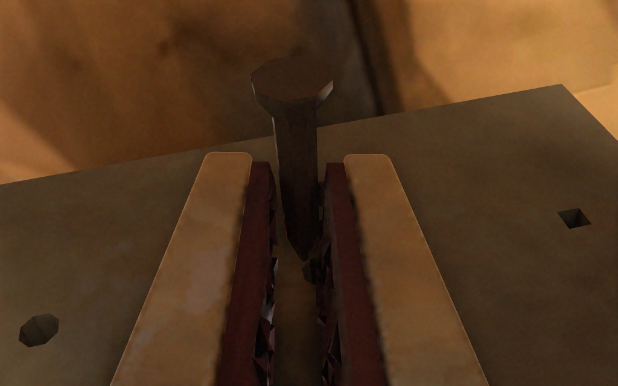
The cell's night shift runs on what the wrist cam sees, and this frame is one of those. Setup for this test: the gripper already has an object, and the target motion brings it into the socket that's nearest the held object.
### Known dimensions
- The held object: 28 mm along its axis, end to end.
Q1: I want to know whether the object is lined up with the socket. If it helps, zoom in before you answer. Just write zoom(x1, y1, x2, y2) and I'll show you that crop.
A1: zoom(170, 0, 490, 320)
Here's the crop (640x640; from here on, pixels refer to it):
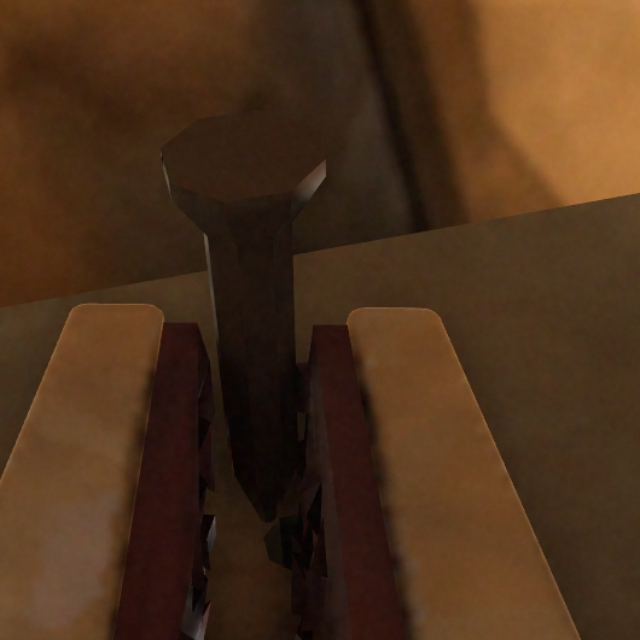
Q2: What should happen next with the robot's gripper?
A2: Move the object 2.1 mm right and 0.7 mm away from the camera. Then slide it straight in.
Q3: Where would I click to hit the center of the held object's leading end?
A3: (267, 517)
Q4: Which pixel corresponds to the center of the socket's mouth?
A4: (301, 541)
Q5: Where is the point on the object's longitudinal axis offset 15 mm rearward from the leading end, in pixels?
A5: (255, 344)
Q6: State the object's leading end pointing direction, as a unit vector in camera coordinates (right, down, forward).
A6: [0.04, 0.73, 0.68]
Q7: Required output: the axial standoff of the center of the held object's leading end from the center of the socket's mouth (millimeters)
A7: 3.6
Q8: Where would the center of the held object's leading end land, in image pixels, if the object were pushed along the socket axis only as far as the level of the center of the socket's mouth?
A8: (271, 552)
